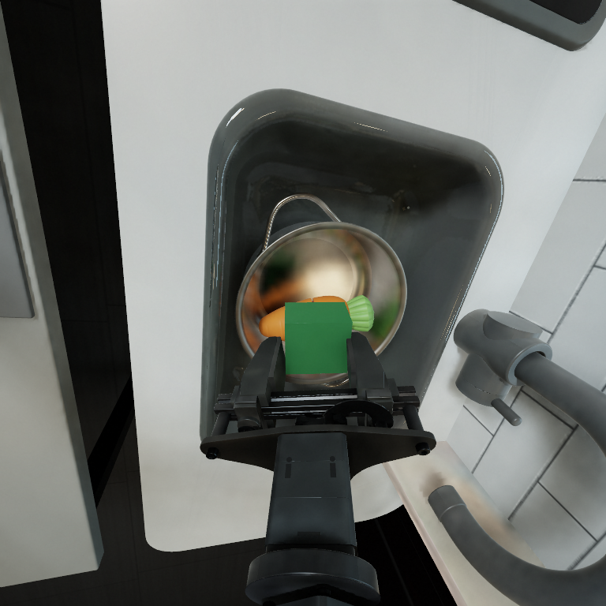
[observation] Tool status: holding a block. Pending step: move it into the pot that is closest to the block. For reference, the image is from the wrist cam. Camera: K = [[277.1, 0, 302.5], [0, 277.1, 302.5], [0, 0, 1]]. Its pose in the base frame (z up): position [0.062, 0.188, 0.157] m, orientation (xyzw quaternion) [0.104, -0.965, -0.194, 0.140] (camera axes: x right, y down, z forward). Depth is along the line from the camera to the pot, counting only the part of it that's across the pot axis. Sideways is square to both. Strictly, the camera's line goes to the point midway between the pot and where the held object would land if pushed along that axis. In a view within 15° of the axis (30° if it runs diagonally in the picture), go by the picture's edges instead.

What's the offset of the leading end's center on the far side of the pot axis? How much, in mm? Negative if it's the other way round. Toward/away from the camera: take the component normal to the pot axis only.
0.6

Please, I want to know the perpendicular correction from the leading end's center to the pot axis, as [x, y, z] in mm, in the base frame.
[-8.0, -8.8, 0.0]

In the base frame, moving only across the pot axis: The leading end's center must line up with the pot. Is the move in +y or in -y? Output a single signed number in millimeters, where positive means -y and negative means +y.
8.8

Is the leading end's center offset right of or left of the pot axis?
Left

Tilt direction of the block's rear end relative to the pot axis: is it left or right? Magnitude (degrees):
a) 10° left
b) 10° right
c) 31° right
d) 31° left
a

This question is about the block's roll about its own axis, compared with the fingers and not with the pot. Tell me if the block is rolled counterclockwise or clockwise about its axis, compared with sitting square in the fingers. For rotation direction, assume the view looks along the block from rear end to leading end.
Clockwise

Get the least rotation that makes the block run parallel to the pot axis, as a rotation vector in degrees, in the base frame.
[5, -10, 0]
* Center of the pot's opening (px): (326, 313)
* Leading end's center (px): (314, 326)
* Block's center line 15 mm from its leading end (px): (316, 339)
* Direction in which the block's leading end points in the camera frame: [-0.05, -0.45, 0.89]
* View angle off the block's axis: 32°
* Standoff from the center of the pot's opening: 4.3 mm
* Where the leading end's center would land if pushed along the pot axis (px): (312, 323)
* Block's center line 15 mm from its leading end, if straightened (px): (320, 338)
